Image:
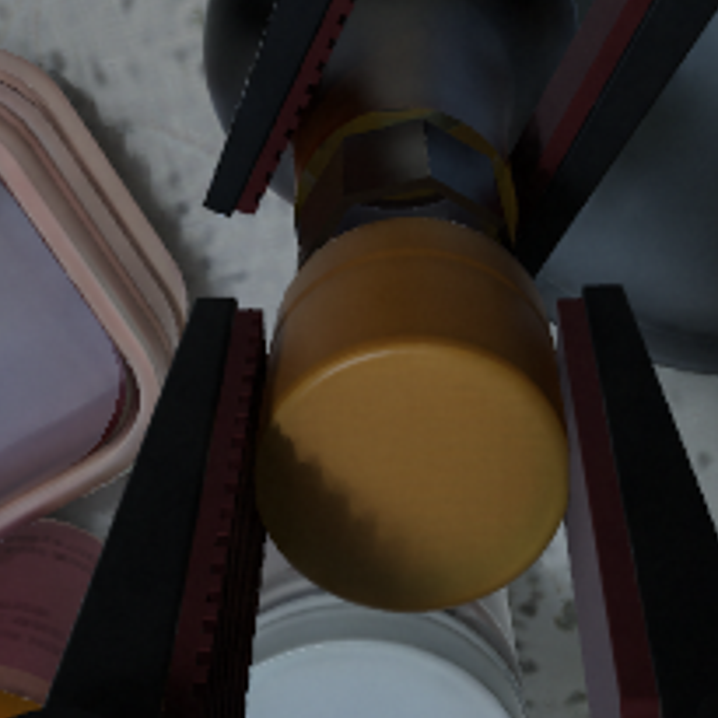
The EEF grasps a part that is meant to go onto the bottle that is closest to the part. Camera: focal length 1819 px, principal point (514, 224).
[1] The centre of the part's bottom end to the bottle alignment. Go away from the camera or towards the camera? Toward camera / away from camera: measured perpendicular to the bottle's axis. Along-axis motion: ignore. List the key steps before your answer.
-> Leading end at (412, 340), bottle at (411, 287)
Gap along the axis ≈ 7.4 mm
Pushed straight on, it lands at (411, 318)
Its miss has a component of 31.4 px away from the camera
Scale that way ≈ 7.61 px/mm
Offset = 31.4 / 7.61 = 4.1 mm
Final answer: Towards
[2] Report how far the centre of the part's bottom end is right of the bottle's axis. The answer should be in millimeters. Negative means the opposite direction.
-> -0.3
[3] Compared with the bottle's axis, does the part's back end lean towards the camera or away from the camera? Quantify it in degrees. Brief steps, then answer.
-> Leading end at (412, 340)
30 mm back along its center line: (413, 474)
If it were straight, that would be at (419, 445)
The difference has a component of 28.8 px away from the camera
At about 8.73 px/mm, that's 28.8 / 8.73 = 3.3 mm
Its back end leans asin(3.3 / 30) = 6° that way, so its leading end points towards the camera
Final answer: Away, 6°
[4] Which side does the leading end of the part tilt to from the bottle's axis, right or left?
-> Right
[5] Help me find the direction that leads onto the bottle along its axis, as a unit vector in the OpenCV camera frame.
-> [-0.08, -0.30, 0.95]
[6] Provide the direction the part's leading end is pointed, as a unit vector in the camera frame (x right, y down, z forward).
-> [-0.05, -0.41, 0.91]
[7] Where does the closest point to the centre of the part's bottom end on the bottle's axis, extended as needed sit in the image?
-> (413, 308)
